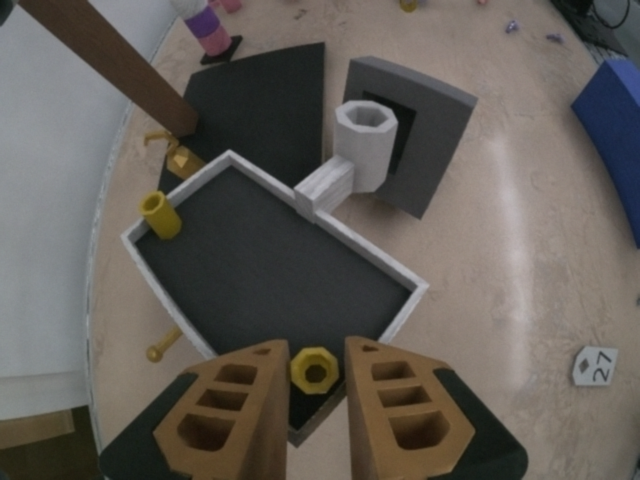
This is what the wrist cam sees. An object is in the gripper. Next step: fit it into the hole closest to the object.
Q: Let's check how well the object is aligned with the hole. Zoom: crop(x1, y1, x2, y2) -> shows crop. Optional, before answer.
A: crop(160, 70, 470, 380)
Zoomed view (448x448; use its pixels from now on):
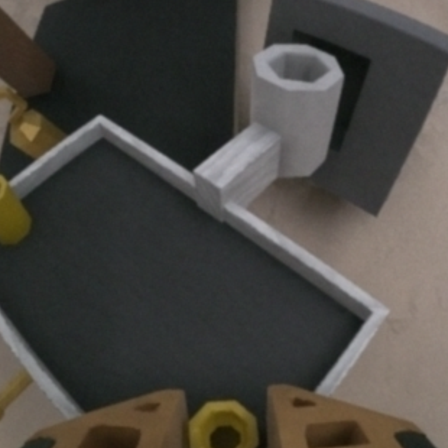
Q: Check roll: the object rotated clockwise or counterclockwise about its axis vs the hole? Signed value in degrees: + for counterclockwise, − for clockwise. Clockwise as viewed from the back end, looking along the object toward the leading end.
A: +1
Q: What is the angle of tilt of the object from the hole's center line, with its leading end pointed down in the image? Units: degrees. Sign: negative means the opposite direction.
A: -1
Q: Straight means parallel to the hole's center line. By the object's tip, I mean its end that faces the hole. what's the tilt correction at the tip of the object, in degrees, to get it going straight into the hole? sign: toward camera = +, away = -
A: -12°
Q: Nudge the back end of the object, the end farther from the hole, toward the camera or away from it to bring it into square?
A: Toward the camera
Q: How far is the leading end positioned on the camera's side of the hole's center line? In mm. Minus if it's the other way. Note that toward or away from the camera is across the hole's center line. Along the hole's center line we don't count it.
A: +1
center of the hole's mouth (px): (318, 92)
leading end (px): (313, 94)
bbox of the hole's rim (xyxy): [273, 28, 371, 152]
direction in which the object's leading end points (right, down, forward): [0.65, -0.64, 0.40]
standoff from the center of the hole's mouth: 5 mm
